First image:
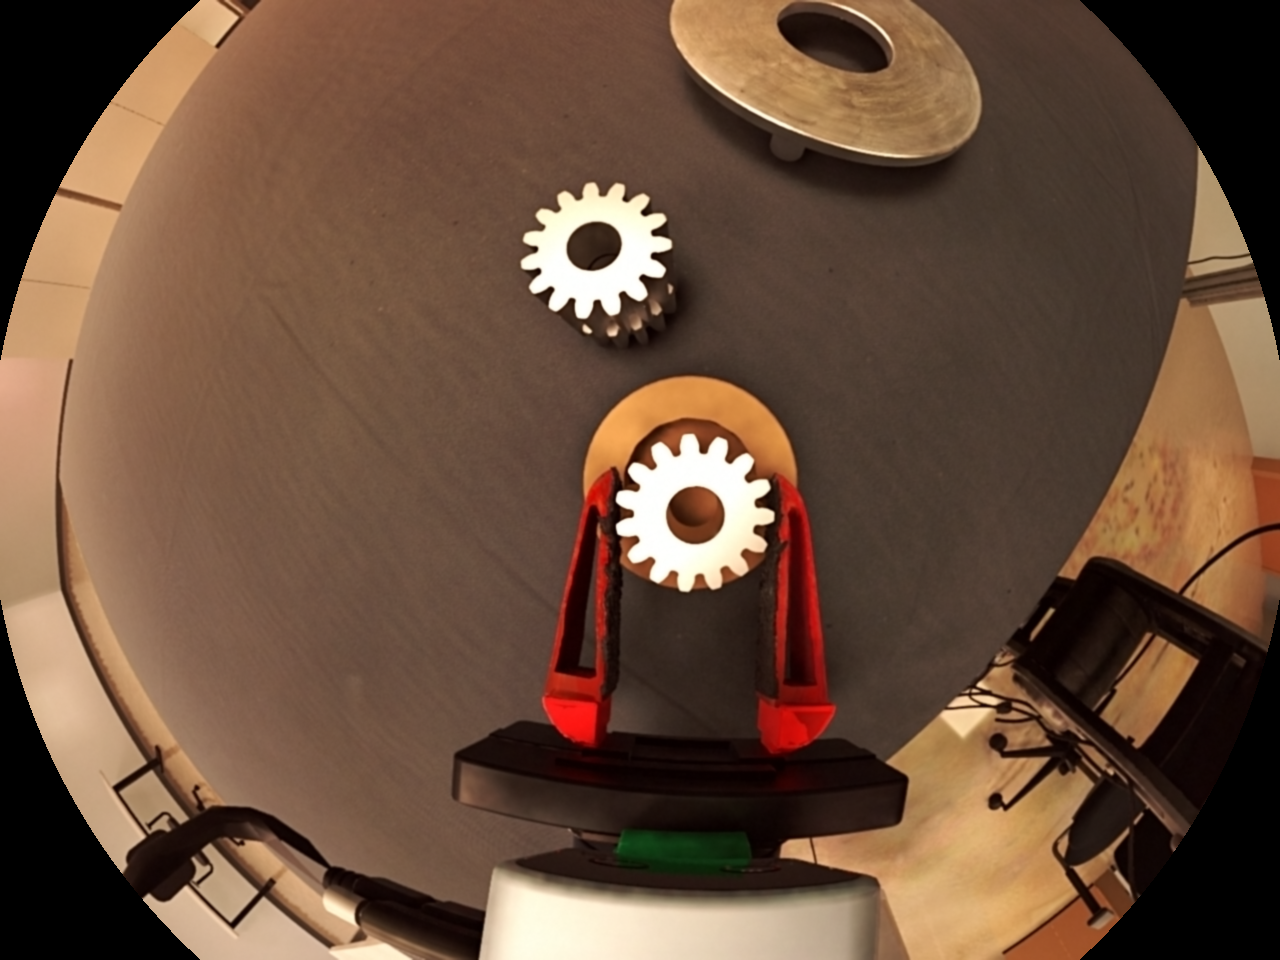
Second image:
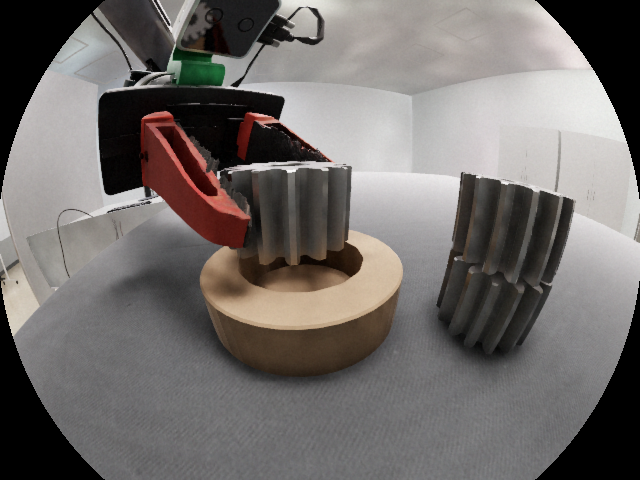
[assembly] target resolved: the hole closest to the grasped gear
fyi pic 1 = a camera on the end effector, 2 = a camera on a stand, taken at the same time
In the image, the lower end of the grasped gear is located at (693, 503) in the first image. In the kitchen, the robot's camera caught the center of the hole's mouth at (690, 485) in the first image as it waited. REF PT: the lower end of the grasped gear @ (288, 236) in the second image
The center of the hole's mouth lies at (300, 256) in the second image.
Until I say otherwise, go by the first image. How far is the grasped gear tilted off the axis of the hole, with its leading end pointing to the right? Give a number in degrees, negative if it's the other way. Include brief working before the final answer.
Leading end at (693, 503)
20 mm back along its center line: (694, 512)
If it were straight, that would be at (694, 515)
The difference has a component of 0.3 px to the right
At about 3.69 px/mm, that's 0.3 / 3.69 = 0.1 mm
Its back end leans asin(0.1 / 20) = 0° that way
Final answer: 0
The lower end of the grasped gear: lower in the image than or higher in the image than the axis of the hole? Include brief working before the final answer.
Leading end at (693, 503), hole at (690, 485)
Gap along the axis ≈ 6.9 mm
Pushed straight in, it lands at (692, 499)
Its miss has a component of 13.6 px toward the bottom of the picture
Scale that way ≈ 3.01 px/mm
Offset = 13.6 / 3.01 = 4.5 mm
Final answer: lower
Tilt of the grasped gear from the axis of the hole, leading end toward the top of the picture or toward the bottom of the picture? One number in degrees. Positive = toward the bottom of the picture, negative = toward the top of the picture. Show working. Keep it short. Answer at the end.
Leading end at (693, 503)
20 mm back along its center line: (694, 512)
If it were straight, that would be at (694, 515)
The difference has a component of 2.8 px toward the top of the picture
At about 3.63 px/mm, that's 2.8 / 3.63 = 0.8 mm
Its back end leans asin(0.8 / 20) = 2° that way, so its leading end points toward the bottom of the picture
Final answer: 2
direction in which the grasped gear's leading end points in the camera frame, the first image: [0.10, -0.08, 0.99]
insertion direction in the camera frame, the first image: [0.10, -0.11, 0.99]
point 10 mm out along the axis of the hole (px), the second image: (298, 230)
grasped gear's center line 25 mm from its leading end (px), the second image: (285, 165)
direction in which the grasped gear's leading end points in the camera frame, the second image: [-0.01, 0.92, 0.39]
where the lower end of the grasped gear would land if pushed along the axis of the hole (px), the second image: (289, 254)
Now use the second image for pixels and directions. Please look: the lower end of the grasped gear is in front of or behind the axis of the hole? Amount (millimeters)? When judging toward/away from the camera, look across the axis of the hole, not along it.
behind, 2.5 mm
